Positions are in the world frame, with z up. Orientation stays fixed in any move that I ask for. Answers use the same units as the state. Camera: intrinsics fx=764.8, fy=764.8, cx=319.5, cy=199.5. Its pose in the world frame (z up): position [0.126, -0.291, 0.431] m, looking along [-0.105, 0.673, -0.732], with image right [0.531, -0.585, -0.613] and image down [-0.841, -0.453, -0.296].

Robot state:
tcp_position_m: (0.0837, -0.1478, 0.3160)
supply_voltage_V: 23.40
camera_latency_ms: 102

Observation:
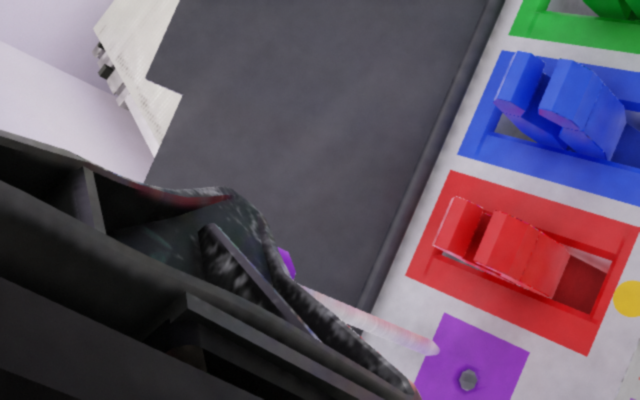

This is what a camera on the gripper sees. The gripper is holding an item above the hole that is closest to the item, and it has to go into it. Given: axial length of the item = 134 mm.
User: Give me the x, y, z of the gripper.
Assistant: (0.0837, -0.1478, 0.3160)
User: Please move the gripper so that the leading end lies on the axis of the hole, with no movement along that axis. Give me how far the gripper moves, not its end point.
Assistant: (-0.0047, -0.0048, 0.0000)
